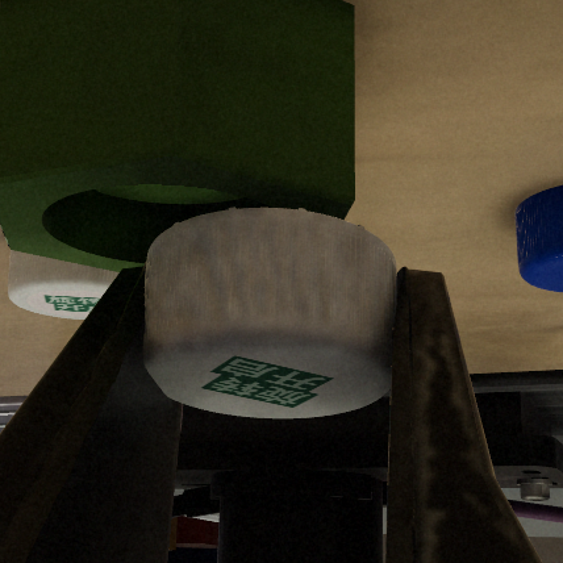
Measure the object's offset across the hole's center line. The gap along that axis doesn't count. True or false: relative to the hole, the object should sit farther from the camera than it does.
True
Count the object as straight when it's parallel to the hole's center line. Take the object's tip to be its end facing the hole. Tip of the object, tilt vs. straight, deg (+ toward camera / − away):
-8.7°
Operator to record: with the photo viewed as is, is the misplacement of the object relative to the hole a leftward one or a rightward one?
Rightward
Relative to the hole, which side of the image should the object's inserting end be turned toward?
Left
